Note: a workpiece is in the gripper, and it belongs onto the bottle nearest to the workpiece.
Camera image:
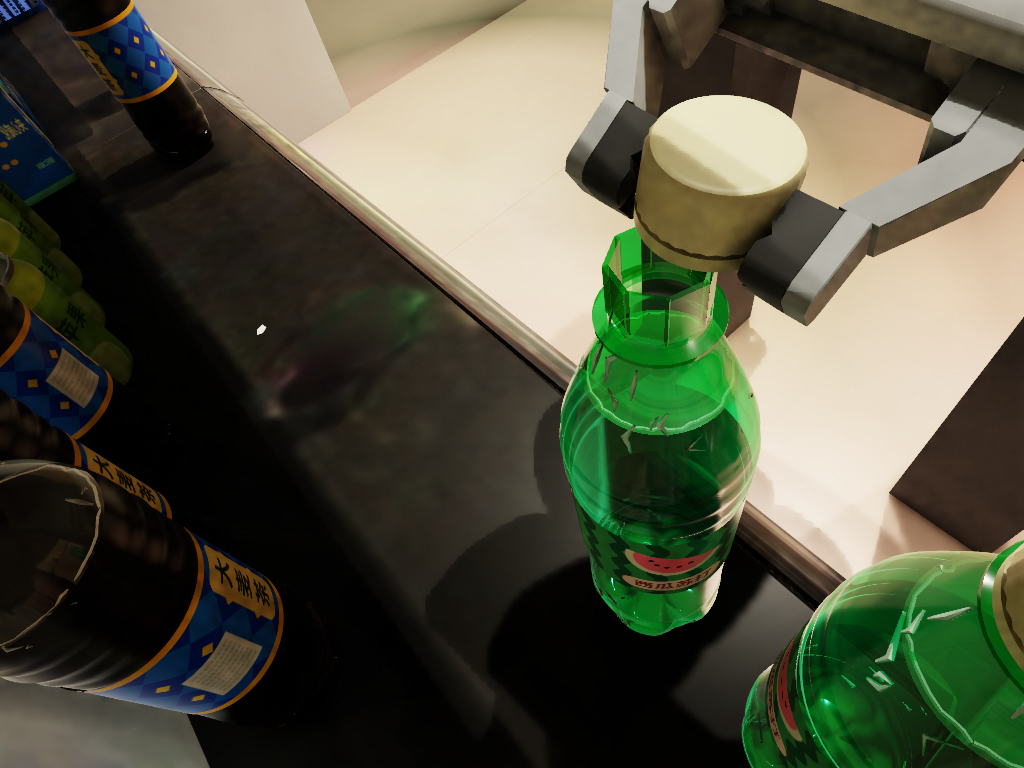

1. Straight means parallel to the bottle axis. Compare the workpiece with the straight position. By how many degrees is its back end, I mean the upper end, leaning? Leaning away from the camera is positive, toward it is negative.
-1.8°
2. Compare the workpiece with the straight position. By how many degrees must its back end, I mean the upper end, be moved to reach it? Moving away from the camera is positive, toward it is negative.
+1.8°
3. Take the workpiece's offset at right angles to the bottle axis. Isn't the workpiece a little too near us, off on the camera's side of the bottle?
No
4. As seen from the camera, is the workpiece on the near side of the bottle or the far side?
far
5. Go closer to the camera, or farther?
Closer.
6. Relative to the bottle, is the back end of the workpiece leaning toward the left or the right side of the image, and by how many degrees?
Toward the right side, 7.0 degrees
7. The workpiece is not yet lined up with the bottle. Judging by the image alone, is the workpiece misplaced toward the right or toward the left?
Toward the right
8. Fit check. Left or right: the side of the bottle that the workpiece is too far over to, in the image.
Right
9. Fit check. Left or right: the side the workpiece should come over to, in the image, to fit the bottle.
Left
